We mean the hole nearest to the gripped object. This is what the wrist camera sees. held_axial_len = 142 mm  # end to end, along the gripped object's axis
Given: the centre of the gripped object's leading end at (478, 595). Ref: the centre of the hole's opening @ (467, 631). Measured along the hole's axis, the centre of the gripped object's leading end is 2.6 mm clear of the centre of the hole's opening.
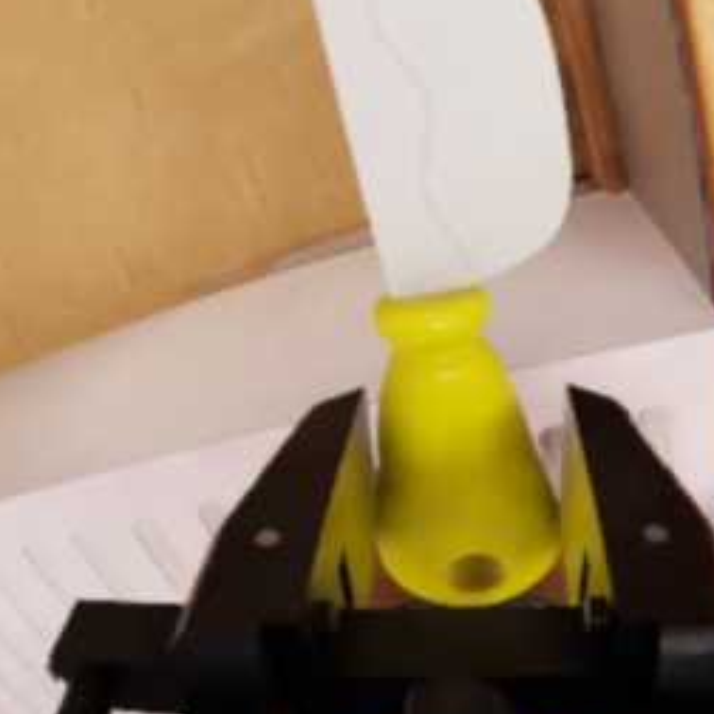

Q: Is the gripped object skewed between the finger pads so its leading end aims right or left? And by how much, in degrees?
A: Right, 5 degrees

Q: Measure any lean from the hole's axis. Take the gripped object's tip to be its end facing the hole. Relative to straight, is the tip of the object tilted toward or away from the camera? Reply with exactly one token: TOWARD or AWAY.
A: TOWARD

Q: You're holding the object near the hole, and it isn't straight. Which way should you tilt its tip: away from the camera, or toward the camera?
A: away

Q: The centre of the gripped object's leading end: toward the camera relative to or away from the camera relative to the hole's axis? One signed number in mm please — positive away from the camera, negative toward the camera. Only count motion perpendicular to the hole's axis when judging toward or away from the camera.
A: 6.4

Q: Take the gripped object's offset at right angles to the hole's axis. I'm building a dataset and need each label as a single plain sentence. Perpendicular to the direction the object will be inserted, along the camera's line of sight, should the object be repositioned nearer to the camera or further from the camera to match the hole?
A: It should be repositioned nearer to the camera.

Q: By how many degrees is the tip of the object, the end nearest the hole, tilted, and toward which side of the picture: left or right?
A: 4° to the right

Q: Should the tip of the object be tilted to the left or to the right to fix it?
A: The tip should be tilted to the left.
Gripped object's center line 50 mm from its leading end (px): (442, 352)
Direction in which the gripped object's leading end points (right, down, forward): [0.11, 0.81, 0.58]
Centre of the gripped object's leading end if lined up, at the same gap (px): (466, 622)
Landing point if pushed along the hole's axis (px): (479, 604)
